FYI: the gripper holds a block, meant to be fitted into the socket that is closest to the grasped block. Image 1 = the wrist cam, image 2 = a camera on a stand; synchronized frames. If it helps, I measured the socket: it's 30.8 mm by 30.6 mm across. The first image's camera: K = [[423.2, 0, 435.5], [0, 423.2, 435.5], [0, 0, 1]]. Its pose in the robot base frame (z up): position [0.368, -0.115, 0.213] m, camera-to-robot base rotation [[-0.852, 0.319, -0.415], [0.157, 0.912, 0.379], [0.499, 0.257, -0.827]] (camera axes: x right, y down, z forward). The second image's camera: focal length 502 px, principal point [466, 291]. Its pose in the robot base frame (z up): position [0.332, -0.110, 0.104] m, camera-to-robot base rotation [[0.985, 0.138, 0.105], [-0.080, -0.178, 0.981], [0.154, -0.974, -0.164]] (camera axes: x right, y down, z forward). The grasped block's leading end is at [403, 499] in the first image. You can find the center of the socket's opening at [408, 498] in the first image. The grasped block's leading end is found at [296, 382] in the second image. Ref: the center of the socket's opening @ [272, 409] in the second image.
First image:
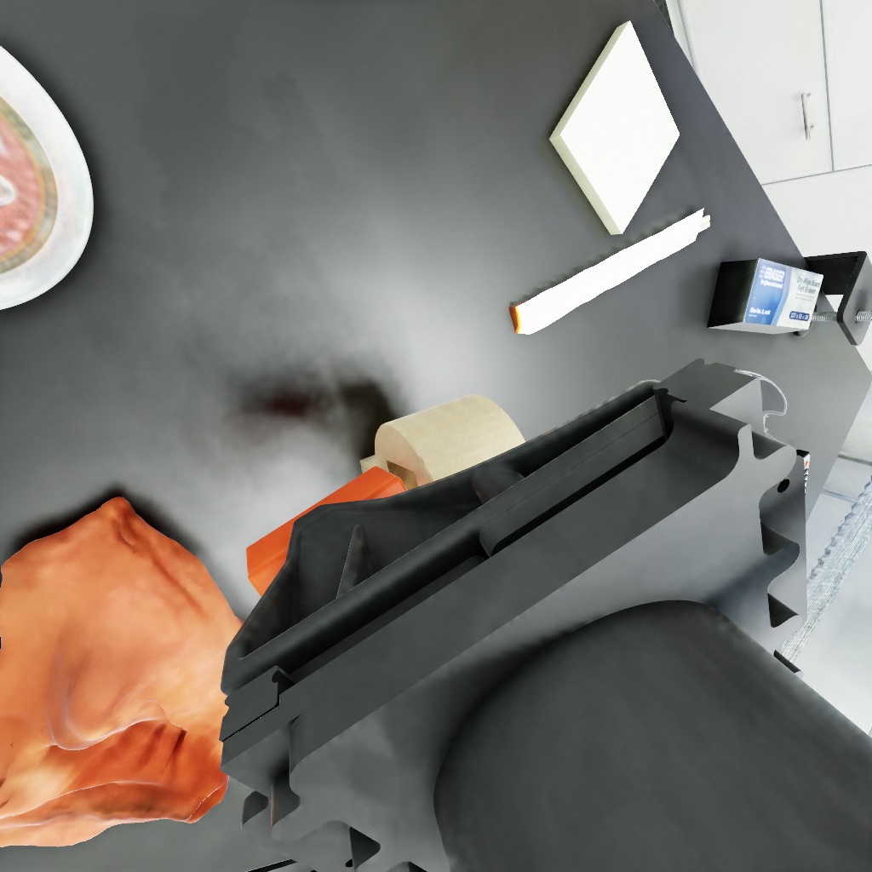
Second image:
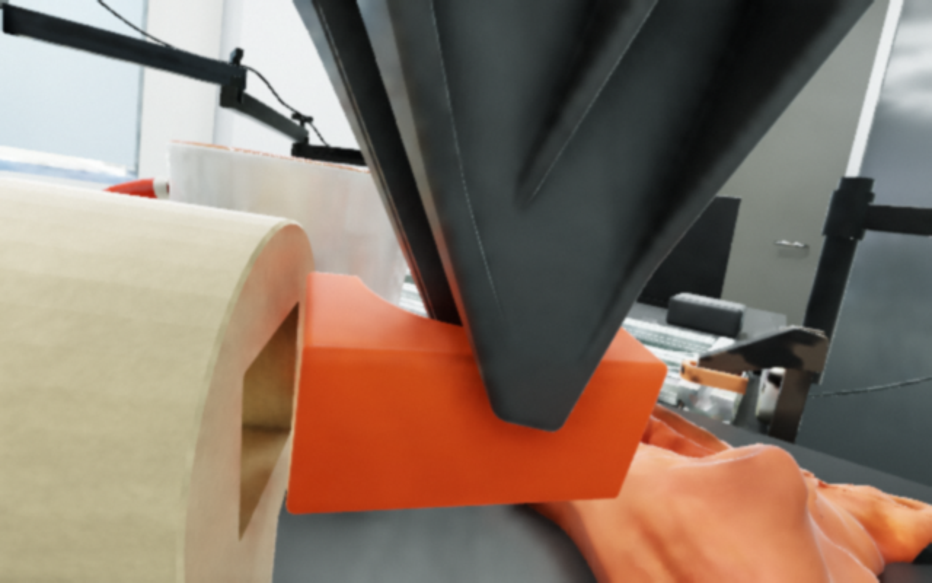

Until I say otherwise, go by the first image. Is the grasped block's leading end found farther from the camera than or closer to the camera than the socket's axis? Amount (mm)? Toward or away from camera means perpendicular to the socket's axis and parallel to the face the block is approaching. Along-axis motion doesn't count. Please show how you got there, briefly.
The first image: leading end at [403, 499], socket at [408, 498]
The second image: leading end at [296, 382], socket at [272, 409]
Let g be the gap along the axis, d the offset away from the first image's camera, and s the offset downward in the first image
s ≈ -0.2 mm
In the first image it looks 1.8 mm out along the axis: 0.95 g + 0.31 d = 1.8
In the second image it looks -4.8 mm across the axis (down is positive): 0.55 d - 0.83 s = -4.8
Solving: g = 4.8 mm, d = -9.0 mm
Final answer: closer, 9.0 mm
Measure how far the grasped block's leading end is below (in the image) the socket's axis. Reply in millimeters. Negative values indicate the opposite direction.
-0.2
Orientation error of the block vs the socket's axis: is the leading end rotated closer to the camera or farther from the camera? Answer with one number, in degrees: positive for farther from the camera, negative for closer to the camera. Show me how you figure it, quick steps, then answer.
Leading end at [403, 499]
10 mm back along its center line: [383, 513]
If it were straight, that would be at [381, 509]
The difference has a component of 0.7 px farther from the camera
At about 0.62 px/mm, that's 0.7 / 0.62 = 1.1 mm
Its back end leans asin(1.1 / 10) = 6° that way, so its leading end points closer to the camera
Final answer: -6
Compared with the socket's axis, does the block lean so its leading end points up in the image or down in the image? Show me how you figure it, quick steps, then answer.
Leading end at [403, 499]
10 mm back along its center line: [383, 513]
If it were straight, that would be at [381, 509]
The difference has a component of 4.8 px down in the image
At about 2.52 px/mm, that's 4.8 / 2.52 = 1.9 mm
Its back end leans asin(1.9 / 10) = 11° that way, so its leading end points up in the image
Final answer: up
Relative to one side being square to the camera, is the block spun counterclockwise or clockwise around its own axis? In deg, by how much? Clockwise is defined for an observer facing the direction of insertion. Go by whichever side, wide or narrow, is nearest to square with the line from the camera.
clockwise, 23°
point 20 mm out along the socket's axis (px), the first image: [365, 516]
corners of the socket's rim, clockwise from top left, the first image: [385, 459], [414, 472], [432, 541], [402, 519]
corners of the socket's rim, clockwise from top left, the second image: [299, 299], [291, 431], [238, 545], [242, 375]
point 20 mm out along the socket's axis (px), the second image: [384, 421]
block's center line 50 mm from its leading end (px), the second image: [561, 390]
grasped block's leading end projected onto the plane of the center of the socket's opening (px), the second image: [267, 378]
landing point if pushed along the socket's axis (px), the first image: [414, 495]
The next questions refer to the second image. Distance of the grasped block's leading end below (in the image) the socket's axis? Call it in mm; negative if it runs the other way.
-4.9
